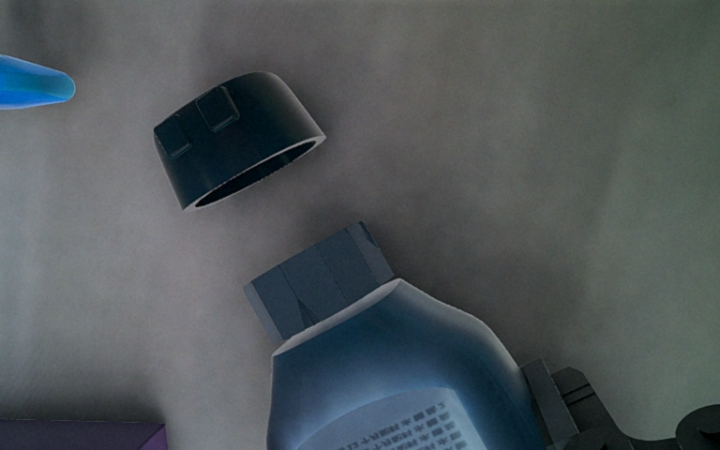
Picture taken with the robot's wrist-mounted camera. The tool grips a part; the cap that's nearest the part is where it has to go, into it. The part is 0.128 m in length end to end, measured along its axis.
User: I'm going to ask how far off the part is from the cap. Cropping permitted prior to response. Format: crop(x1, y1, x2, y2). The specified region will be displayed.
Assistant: crop(100, 30, 520, 450)
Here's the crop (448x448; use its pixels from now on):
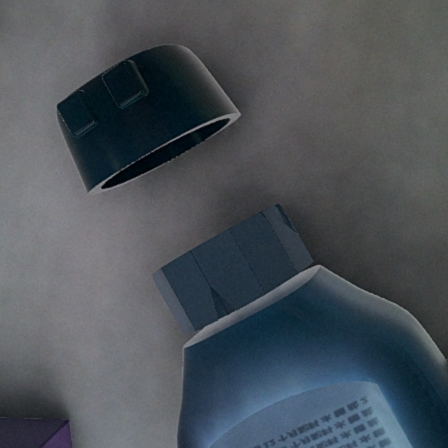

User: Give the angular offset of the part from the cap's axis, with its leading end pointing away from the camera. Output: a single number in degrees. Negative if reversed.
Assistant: +7

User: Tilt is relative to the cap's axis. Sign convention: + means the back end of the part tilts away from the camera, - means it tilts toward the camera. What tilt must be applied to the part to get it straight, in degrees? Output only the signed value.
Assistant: +7
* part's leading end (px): (217, 237)
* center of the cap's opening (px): (167, 154)
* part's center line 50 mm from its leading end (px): (319, 422)
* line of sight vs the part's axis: 88°
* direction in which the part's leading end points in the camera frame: [-0.49, -0.87, 0.04]
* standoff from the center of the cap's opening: 23 mm
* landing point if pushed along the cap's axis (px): (168, 152)
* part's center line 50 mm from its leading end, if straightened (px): (317, 412)
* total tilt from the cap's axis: 7°
